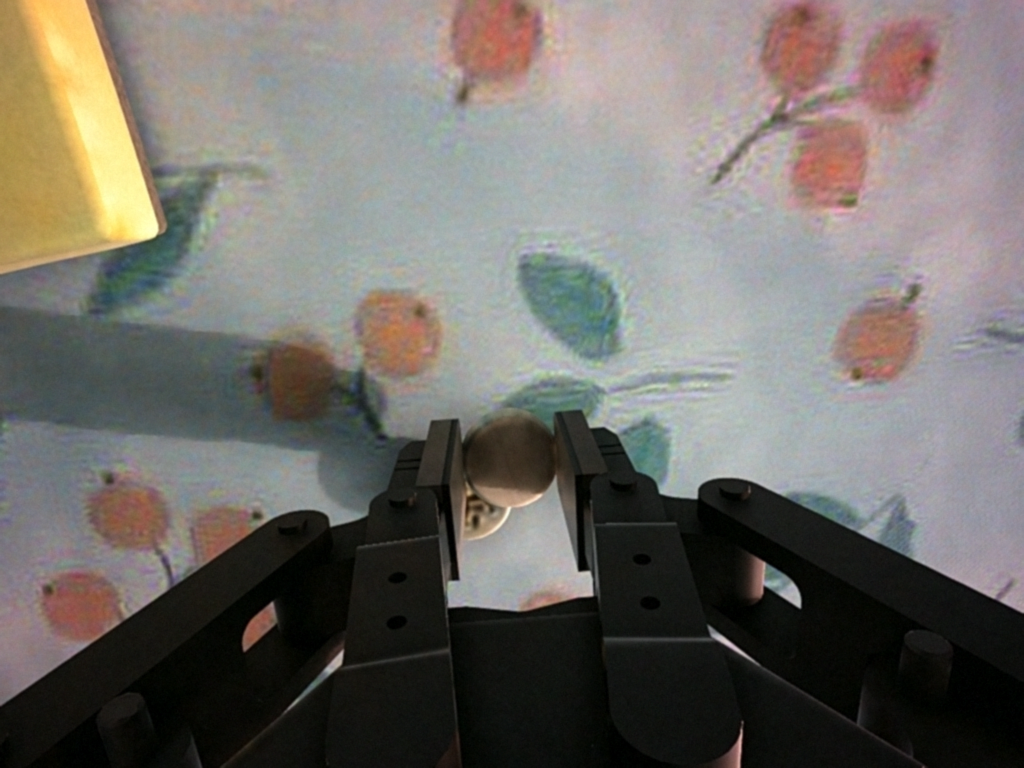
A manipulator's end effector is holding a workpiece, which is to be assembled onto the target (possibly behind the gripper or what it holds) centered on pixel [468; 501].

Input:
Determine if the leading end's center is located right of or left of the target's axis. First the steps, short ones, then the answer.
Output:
Leading end at (509, 451), target at (468, 501)
Gap along the axis ≈ 2.7 mm
Pushed straight on, it lands at (508, 447)
Its miss has a component of 47.4 px right
Scale that way ≈ 3.74 px/mm
Offset = 47.4 / 3.74 = 12.7 mm
Answer: right

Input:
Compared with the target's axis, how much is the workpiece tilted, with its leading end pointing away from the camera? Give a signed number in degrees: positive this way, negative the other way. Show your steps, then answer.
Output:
If it were straight, the workpiece would be seen about 21° from end-on
It's seen about 16° from end-on
Its back end leans 21 - 16 = 5° toward the camera, so its leading end points away from the camera
Answer: 5

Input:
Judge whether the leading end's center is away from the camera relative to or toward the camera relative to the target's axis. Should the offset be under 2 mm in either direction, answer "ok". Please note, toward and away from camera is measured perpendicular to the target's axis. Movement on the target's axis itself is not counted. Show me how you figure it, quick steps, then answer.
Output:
Leading end at (509, 451), target at (468, 501)
Gap along the axis ≈ 2.7 mm
Pushed straight on, it lands at (508, 447)
Its miss has a component of 47.1 px toward the camera
Scale that way ≈ 3.46 px/mm
Offset = 47.1 / 3.46 = 13.6 mm
Answer: toward
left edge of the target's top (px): (423, 508)
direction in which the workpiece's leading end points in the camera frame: [-0.02, -0.17, 0.98]
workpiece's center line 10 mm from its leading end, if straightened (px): (512, 465)
